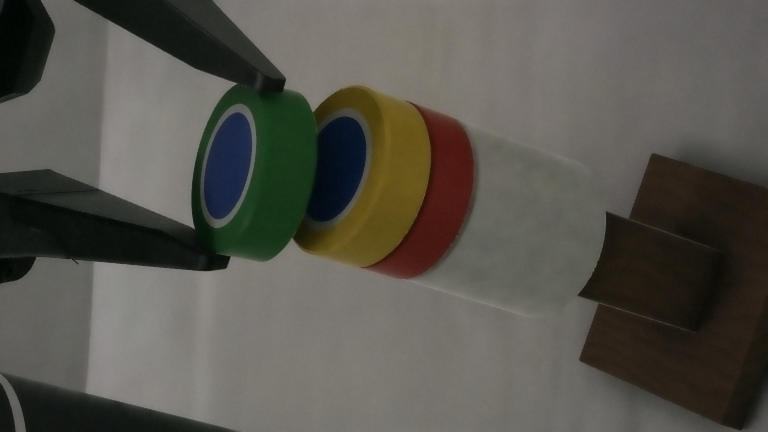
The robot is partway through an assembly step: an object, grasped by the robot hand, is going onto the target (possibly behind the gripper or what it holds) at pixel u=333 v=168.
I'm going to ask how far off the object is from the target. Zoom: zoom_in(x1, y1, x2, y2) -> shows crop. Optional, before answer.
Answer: zoom_in(160, 0, 510, 350)
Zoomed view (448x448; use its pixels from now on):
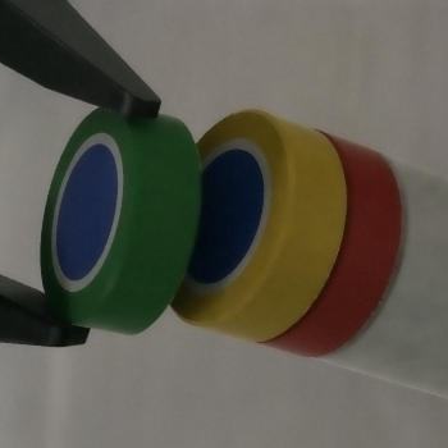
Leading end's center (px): (151, 226)
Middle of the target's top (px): (221, 216)
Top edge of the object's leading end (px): (177, 117)
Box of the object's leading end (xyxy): [101, 116, 204, 335]
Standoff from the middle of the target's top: 0.0062 m
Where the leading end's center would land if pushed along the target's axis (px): (179, 235)
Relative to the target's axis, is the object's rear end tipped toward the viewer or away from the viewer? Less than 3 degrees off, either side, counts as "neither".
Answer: Away
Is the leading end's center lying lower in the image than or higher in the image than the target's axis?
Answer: Lower
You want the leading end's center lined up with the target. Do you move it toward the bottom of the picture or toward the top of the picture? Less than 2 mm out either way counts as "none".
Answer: Up
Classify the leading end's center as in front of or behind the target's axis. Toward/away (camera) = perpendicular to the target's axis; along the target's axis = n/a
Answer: Behind
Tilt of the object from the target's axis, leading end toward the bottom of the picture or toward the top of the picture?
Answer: Up
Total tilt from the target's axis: 8 degrees
